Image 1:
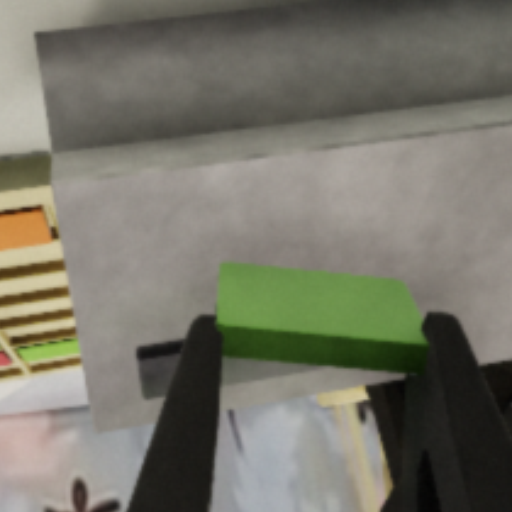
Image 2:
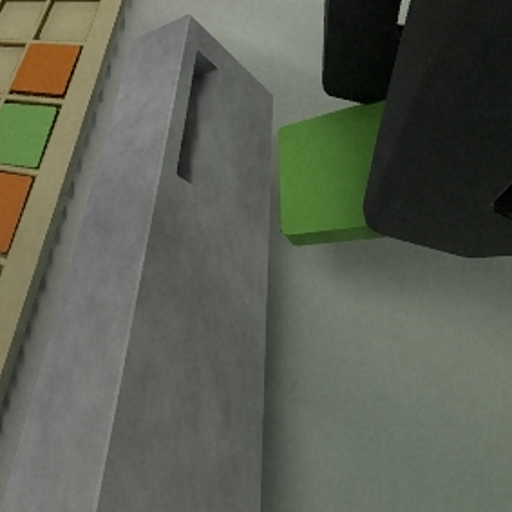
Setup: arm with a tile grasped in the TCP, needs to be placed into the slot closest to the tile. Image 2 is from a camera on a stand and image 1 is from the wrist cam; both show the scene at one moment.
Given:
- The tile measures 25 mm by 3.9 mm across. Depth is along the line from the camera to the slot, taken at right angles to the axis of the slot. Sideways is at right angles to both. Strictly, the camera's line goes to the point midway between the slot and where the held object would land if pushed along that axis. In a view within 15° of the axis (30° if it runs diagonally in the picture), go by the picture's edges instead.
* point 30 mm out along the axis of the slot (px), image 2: (356, 79)
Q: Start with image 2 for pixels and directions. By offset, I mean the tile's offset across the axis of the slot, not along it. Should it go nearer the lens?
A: Yes
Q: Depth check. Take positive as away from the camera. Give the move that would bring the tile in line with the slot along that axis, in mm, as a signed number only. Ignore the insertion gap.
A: -7.4
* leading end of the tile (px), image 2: (283, 180)
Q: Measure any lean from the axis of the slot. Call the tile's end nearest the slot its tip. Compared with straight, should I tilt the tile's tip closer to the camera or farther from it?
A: Farther from the camera.
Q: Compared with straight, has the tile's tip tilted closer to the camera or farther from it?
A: Closer to the camera.
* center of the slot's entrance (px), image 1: (239, 357)
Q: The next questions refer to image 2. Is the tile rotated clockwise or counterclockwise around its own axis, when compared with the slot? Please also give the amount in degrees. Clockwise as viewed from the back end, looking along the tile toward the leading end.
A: clockwise, 12°
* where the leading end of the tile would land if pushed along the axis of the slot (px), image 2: (233, 184)
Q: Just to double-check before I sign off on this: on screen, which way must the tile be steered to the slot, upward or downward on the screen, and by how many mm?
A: Upward, 15.1 mm
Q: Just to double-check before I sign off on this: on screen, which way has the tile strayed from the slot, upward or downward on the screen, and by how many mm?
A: Downward, 15.1 mm
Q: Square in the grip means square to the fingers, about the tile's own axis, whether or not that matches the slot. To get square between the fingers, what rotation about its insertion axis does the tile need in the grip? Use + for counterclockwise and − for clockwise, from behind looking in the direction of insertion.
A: 2°
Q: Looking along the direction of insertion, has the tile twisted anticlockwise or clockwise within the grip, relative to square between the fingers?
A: clockwise
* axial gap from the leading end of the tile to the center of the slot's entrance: 11.2 mm
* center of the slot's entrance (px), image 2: (200, 115)
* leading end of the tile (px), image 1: (311, 283)
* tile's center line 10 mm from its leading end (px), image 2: (337, 169)
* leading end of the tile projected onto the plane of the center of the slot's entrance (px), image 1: (294, 258)
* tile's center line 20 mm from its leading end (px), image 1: (322, 335)
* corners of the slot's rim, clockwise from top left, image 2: (197, 49), (218, 69), (203, 191), (176, 174)
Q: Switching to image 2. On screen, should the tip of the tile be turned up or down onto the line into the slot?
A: up
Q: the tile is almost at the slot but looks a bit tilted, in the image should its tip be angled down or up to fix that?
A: its tip should be angled up.
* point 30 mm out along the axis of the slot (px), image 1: (277, 452)
